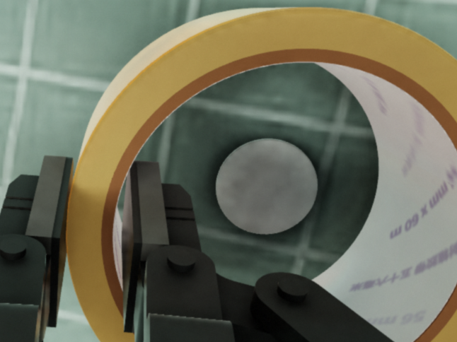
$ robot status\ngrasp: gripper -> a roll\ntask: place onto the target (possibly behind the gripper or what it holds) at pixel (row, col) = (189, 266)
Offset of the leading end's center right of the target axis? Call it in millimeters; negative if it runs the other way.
-7.2
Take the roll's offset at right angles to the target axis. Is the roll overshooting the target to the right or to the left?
left
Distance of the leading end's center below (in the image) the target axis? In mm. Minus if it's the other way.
-3.4
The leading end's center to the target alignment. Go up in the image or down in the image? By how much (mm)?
3.4 mm down
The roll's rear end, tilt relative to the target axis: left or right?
right
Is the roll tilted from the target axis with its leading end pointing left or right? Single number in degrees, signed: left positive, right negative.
6
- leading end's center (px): (243, 180)
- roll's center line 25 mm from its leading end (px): (260, 203)
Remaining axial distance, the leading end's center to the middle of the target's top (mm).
Unclear from nearly end-on: probably 0 to 15 mm. A look from the side would settle it.
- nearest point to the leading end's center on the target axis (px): (268, 193)
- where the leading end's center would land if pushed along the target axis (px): (242, 176)
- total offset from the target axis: 7.9 mm
